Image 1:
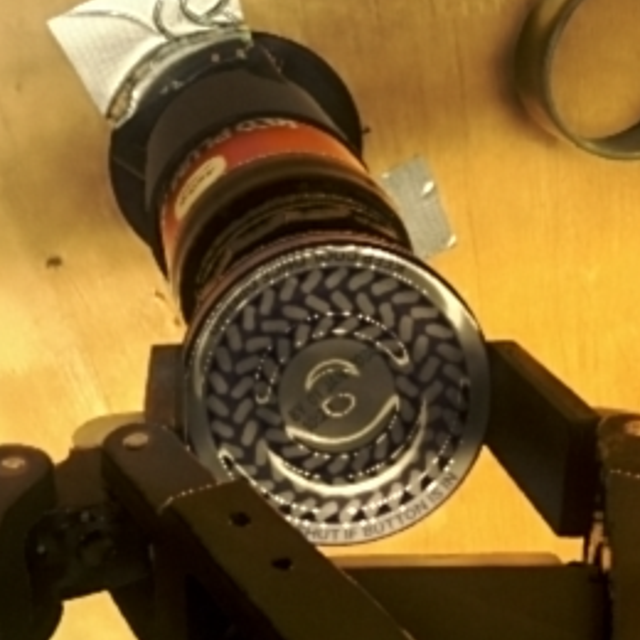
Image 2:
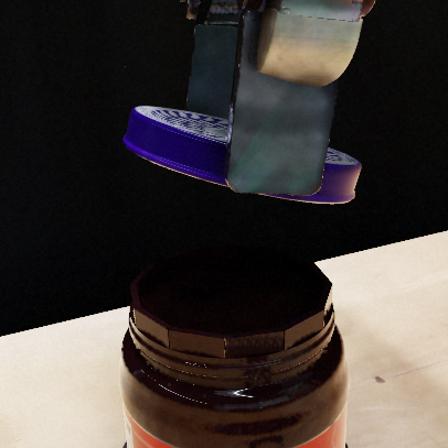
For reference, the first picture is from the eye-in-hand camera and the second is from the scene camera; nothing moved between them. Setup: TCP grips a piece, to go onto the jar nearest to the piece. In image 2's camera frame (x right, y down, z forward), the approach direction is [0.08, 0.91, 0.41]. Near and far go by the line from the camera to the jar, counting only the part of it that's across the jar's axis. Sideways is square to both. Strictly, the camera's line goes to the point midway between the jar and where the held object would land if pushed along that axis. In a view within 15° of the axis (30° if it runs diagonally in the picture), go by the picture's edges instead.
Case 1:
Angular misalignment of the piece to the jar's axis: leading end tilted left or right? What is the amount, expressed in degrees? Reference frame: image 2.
left, 16 degrees
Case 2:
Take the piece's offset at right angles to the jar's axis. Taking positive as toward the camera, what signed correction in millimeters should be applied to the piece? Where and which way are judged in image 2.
+6.5 mm
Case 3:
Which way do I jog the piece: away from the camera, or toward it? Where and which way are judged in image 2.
toward
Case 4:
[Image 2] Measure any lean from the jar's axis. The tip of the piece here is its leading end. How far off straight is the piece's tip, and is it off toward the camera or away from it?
7°, toward the camera
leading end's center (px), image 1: (328, 383)
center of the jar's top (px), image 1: (315, 321)
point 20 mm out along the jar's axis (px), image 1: (336, 364)
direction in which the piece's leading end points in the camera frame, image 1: [-0.01, -0.10, 0.99]
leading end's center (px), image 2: (236, 166)
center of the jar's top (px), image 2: (228, 284)
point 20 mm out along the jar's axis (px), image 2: (226, 221)
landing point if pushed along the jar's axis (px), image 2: (239, 273)
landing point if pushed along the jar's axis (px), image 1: (294, 307)
